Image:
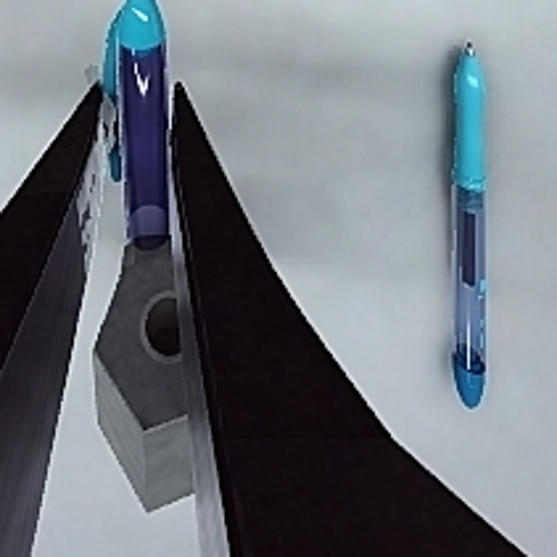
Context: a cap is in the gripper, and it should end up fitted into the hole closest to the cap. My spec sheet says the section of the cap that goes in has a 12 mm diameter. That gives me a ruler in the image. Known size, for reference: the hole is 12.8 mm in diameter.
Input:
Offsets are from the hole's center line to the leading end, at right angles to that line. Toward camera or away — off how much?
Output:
1.8 mm away from the camera.
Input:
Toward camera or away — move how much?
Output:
1.8 mm toward the camera.
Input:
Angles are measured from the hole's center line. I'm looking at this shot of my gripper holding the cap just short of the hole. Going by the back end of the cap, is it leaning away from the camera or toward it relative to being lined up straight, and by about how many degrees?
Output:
Toward the camera, 4.2°
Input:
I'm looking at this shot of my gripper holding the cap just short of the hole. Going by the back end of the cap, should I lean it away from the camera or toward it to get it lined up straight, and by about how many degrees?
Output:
Away from the camera, 4.2°
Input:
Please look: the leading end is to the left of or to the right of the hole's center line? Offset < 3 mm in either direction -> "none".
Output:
left
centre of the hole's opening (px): (169, 324)
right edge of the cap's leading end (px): (172, 224)
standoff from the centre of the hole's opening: 30.9 mm
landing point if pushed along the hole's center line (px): (152, 318)
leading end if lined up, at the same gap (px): (167, 231)
